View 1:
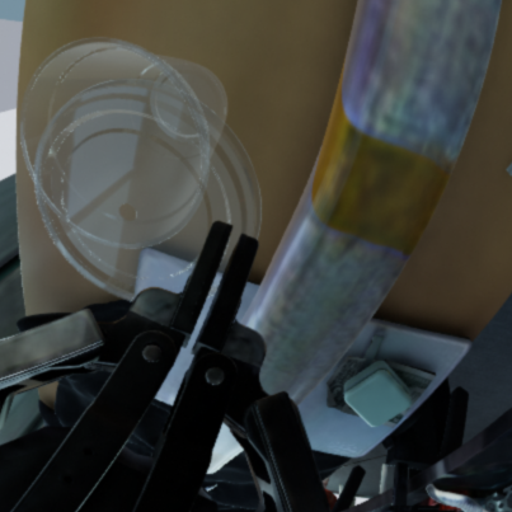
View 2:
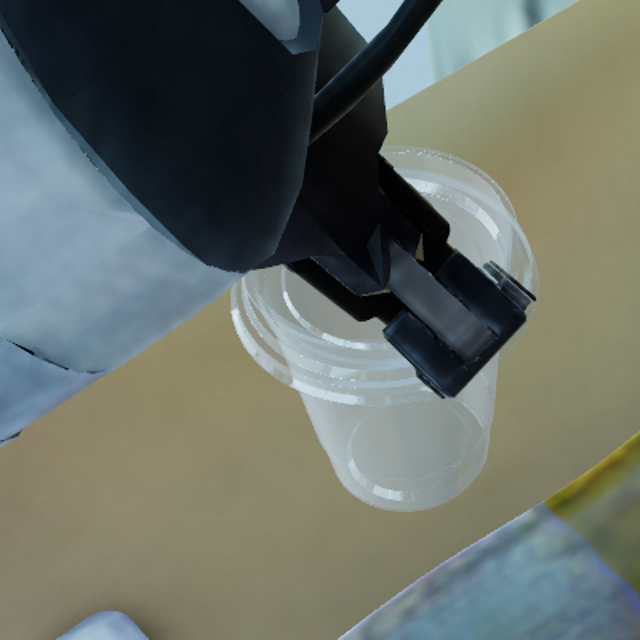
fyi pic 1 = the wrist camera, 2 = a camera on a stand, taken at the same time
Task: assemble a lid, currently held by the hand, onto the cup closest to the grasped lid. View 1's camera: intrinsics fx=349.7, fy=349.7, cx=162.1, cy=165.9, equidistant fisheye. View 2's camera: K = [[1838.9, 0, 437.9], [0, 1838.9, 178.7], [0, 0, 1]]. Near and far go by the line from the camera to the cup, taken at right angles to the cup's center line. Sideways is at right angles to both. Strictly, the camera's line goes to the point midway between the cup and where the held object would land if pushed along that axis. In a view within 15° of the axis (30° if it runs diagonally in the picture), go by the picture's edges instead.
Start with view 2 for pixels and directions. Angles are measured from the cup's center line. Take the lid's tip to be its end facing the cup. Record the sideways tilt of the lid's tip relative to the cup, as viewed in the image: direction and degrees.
Left, 1.7°
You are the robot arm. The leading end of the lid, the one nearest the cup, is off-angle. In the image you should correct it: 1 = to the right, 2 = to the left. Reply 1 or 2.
1
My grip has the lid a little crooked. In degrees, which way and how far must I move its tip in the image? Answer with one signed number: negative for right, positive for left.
-1.7°
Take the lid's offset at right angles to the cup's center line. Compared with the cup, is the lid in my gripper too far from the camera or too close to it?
It's too close to the camera.
